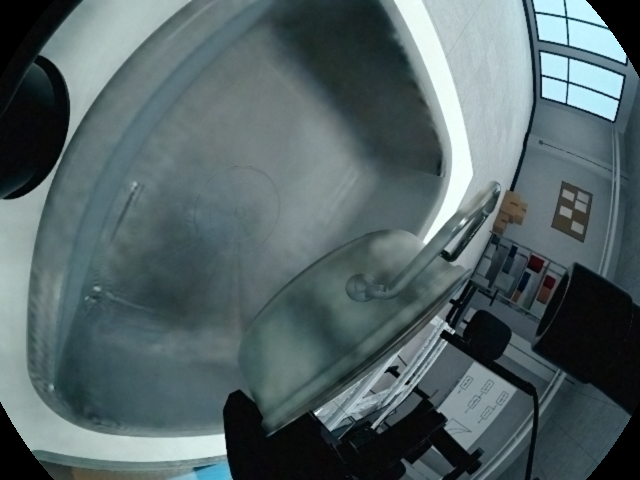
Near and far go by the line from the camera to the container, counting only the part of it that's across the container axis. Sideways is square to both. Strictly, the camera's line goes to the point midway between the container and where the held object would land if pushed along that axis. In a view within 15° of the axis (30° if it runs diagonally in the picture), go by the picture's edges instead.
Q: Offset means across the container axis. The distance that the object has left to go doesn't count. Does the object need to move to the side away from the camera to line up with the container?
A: No
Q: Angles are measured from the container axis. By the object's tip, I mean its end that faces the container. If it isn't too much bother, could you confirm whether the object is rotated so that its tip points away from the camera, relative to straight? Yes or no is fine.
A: No
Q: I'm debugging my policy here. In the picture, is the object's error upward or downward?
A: Downward
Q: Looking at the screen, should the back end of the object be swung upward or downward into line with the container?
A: upward
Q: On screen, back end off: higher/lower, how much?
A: Lower, 10°
